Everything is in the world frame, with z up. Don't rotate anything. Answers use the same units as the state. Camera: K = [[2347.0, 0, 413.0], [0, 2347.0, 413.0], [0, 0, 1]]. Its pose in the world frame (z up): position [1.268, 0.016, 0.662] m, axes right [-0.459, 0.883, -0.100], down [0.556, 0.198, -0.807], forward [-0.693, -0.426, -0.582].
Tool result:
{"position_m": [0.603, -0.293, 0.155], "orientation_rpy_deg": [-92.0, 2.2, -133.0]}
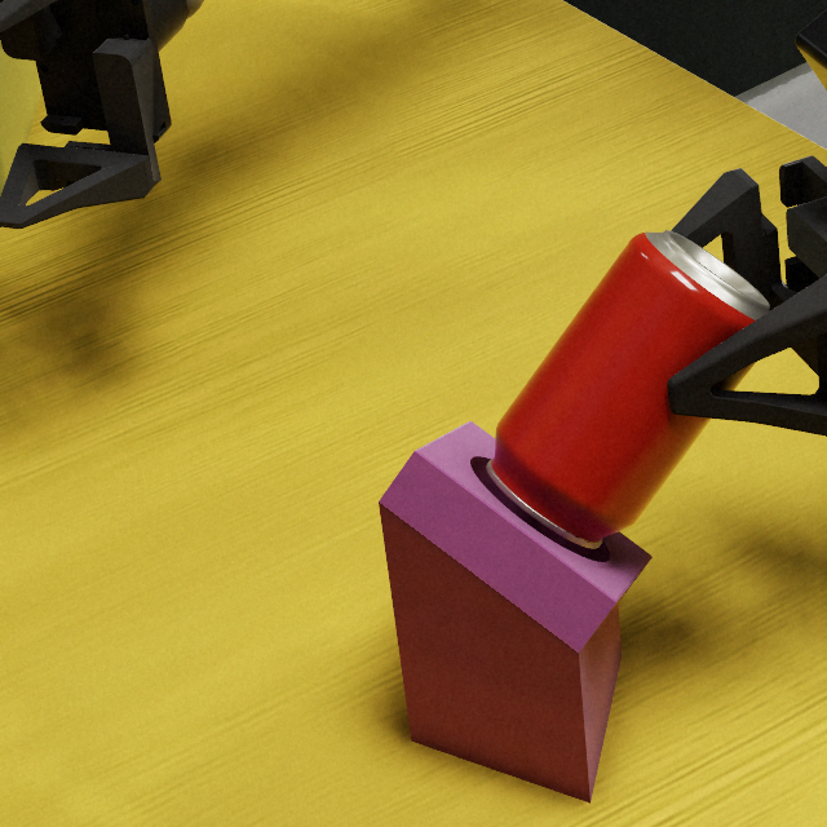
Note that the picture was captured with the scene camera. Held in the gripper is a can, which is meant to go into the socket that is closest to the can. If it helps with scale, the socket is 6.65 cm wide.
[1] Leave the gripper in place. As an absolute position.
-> [0.603, -0.293, 0.155]
